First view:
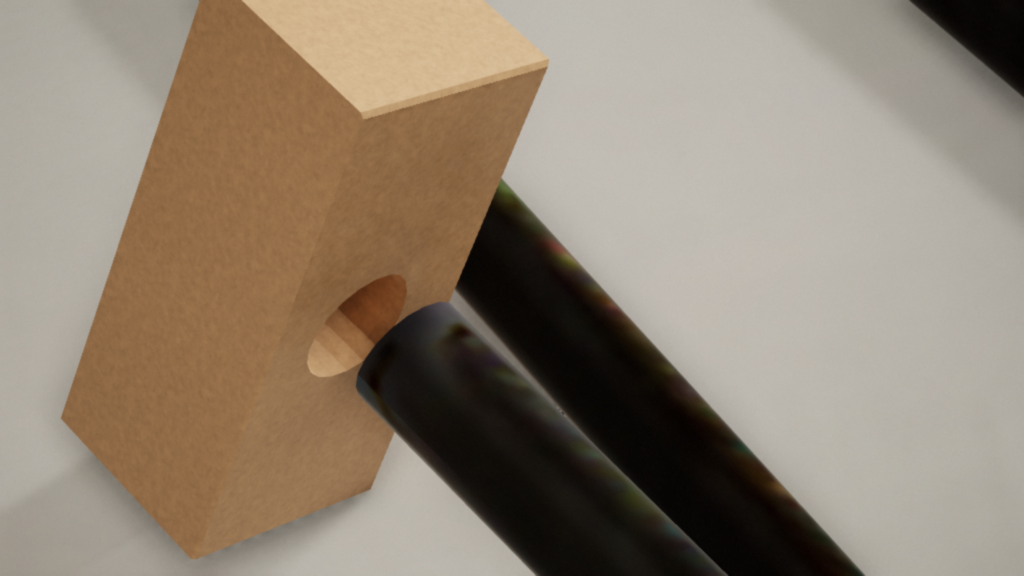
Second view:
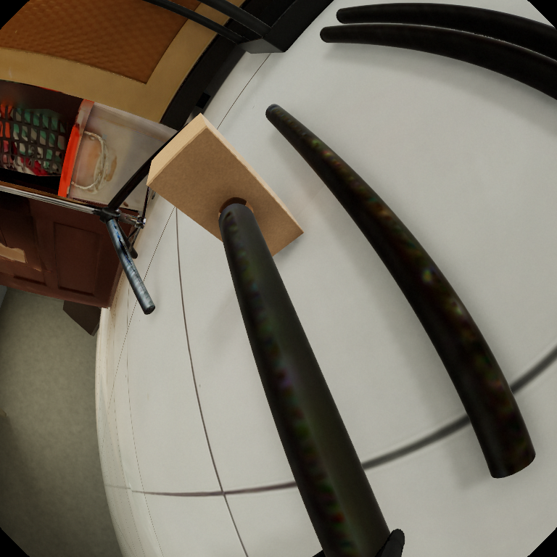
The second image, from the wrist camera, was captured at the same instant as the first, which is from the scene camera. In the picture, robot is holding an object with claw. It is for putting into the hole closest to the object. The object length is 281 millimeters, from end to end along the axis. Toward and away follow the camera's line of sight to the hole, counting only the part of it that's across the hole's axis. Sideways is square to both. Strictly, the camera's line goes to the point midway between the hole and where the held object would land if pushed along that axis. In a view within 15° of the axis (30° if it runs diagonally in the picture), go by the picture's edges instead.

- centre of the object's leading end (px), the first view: (405, 350)
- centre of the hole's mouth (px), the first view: (358, 325)
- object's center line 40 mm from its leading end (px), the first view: (585, 529)
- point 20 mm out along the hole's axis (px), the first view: (446, 412)
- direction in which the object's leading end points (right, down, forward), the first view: [-0.64, -0.62, 0.45]
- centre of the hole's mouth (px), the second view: (235, 213)
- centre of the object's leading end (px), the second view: (235, 219)
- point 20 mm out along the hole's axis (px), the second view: (244, 236)
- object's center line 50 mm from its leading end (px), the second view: (262, 299)
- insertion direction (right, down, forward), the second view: [-0.33, -0.71, 0.63]
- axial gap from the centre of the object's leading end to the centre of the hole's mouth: 9 mm
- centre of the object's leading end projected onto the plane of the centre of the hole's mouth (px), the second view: (232, 209)
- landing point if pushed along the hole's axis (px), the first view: (365, 310)
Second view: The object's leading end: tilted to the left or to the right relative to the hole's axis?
right
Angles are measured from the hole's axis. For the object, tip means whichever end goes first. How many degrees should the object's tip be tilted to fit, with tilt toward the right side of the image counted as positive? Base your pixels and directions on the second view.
-2°
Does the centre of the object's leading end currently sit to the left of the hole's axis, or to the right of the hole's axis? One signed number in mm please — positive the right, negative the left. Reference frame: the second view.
-1
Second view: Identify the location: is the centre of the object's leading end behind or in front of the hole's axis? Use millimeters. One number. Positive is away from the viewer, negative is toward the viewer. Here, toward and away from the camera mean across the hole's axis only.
-3
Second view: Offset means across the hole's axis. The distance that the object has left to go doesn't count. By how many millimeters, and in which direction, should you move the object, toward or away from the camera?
3 mm away from the camera
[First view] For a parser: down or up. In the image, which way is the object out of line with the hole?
up
